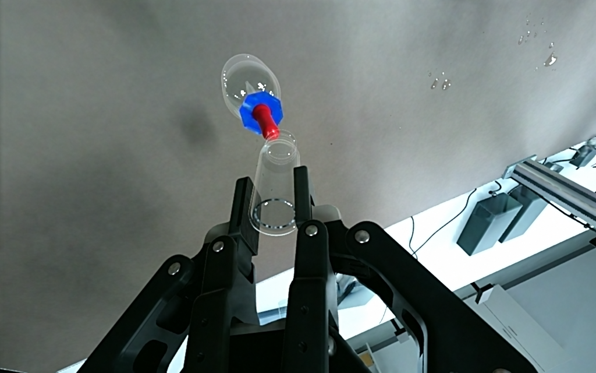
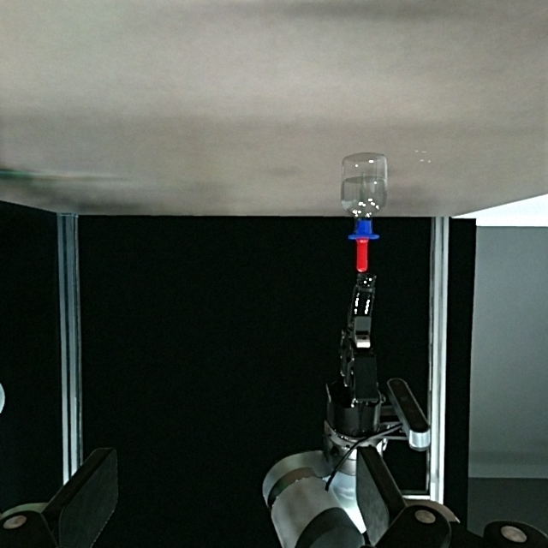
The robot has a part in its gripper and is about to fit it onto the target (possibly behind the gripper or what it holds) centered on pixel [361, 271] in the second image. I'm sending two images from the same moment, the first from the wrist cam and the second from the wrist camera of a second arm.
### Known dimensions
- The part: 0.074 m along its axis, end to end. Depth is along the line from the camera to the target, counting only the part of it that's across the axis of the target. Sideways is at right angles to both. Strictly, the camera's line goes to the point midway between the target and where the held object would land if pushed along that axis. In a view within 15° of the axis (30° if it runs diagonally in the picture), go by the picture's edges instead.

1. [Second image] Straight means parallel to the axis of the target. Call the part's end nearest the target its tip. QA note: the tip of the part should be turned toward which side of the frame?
Left
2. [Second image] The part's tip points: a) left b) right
b
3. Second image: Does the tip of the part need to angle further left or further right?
Further left
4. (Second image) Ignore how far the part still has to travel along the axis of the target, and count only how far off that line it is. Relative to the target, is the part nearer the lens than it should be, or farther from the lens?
Nearer
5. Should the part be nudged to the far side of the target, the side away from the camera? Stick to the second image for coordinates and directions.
Yes
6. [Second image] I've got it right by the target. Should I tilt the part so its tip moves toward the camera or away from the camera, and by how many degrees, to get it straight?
Tip away from the camera, 14°
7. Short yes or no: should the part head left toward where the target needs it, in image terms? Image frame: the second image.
Yes
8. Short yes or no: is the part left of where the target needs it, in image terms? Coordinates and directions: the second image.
No
